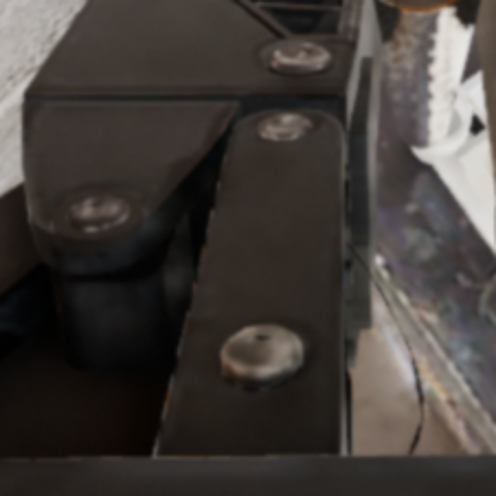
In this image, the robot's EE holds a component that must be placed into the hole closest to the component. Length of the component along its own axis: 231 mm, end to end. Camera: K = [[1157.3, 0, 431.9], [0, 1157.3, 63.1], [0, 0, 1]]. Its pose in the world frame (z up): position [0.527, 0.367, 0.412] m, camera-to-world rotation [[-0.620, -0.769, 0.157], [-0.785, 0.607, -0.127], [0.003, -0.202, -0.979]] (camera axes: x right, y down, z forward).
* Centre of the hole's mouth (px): (439, 112)
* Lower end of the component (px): (422, 122)
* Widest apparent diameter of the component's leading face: 52 px
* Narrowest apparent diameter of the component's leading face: 51 px
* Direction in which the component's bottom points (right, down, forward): [-0.01, 0.13, 0.99]
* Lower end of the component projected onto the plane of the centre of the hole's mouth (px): (422, 125)

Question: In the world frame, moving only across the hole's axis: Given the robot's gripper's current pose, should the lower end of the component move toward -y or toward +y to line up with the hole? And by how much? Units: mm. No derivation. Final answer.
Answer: -y, 6 mm

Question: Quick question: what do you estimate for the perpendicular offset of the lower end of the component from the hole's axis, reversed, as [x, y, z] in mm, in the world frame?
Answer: [0.0, -6.3, 0.0]

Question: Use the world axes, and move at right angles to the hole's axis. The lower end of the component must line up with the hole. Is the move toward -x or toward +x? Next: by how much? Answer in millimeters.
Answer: 0 mm

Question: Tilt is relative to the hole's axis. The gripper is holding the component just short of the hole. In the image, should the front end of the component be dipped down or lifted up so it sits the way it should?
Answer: down

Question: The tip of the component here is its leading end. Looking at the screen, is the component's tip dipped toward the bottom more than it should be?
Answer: No

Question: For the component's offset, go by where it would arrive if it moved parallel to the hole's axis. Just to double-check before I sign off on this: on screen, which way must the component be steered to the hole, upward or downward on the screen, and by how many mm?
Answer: Upward, 4 mm

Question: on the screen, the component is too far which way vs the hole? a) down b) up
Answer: a
